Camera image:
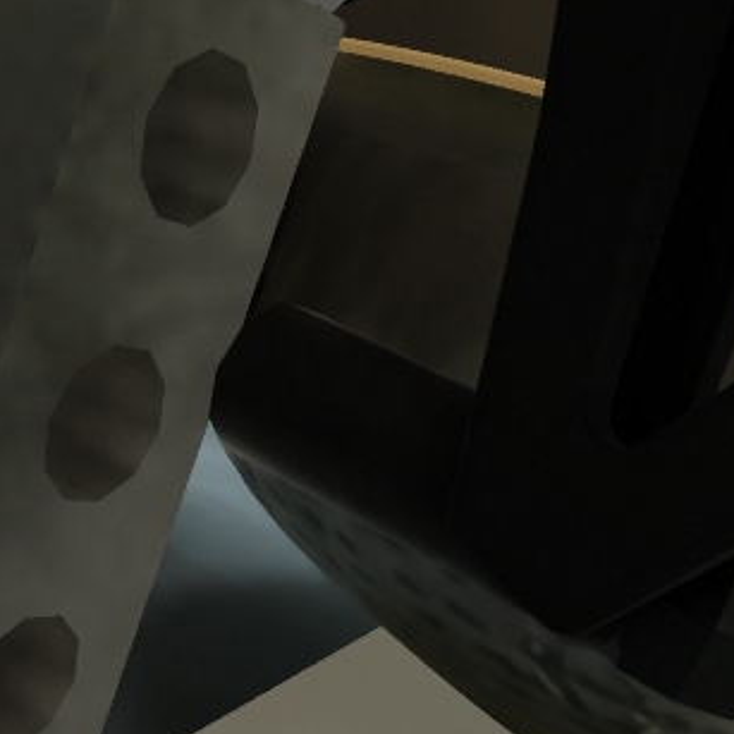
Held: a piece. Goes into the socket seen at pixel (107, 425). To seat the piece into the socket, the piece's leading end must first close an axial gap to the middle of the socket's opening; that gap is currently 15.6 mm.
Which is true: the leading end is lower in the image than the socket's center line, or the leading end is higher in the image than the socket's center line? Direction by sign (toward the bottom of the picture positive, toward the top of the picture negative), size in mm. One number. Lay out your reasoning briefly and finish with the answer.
Leading end at x=264, y=377, socket at x=107, y=425
Gap along the axis ≈ 15.6 mm
Pushed straight in, it lands at x=146, y=324
Its miss has a component of 107.5 px toward the top of the picture
Scale that way ≈ 9.7 px/mm
Offset = 107.5 / 9.7 = 11.1 mm
Answer: -11.1
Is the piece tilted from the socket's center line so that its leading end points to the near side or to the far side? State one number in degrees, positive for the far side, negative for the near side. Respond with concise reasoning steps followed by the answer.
If it were straight, the piece would be seen about 58° from end-on
It's seen about 57° from end-on
Its back end leans 58 - 57 = 1° to the near side, so its leading end points to the far side
Answer: 1
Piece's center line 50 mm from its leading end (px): x=721, y=610
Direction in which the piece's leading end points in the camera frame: [-0.79, -0.43, 0.44]
